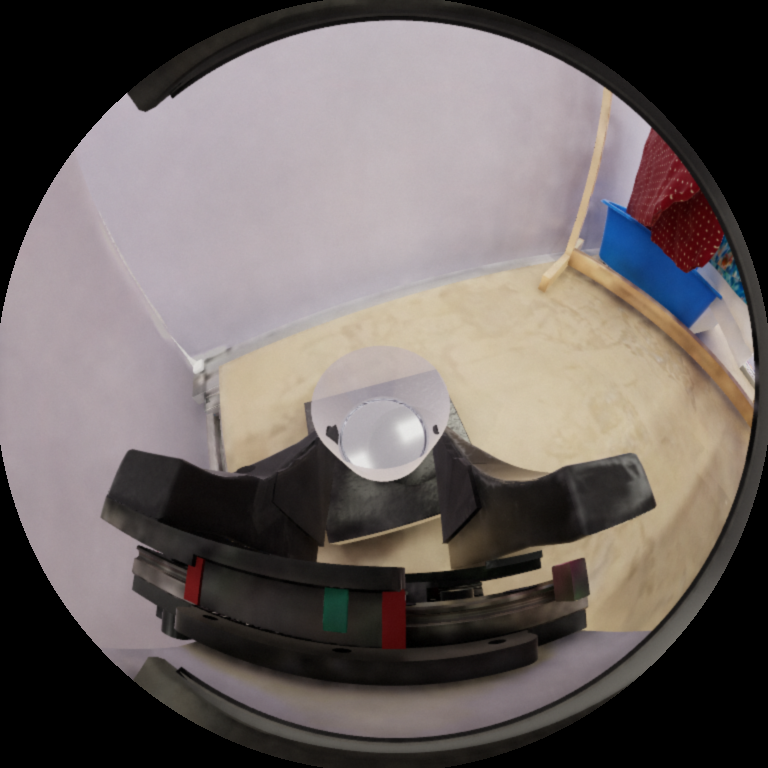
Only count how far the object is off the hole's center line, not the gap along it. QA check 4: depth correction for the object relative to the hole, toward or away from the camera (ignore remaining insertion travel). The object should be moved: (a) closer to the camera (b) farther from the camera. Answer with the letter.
b

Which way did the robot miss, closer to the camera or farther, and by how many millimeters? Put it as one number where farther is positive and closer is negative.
-4 mm

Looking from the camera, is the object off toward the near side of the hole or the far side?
Near side

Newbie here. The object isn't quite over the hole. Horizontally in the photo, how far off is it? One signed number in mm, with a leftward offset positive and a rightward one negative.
+16 mm

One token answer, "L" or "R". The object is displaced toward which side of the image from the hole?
L

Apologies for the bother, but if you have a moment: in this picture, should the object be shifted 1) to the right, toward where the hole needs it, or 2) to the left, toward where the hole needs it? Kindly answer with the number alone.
1

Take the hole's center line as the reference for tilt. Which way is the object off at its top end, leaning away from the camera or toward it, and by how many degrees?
Toward the camera, 2.7°

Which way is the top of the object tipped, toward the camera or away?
toward

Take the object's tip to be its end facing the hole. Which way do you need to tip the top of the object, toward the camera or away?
away
